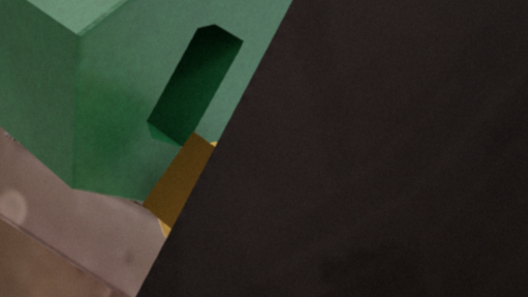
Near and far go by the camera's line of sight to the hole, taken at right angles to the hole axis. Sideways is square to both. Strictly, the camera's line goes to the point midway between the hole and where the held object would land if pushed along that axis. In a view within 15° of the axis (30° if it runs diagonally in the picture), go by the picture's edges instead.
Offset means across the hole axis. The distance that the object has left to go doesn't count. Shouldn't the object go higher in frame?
Yes
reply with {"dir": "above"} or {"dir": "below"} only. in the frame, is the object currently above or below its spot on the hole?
{"dir": "below"}
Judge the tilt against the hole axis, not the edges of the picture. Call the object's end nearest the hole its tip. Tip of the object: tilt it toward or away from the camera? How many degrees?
Toward, 2°
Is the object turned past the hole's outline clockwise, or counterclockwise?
clockwise
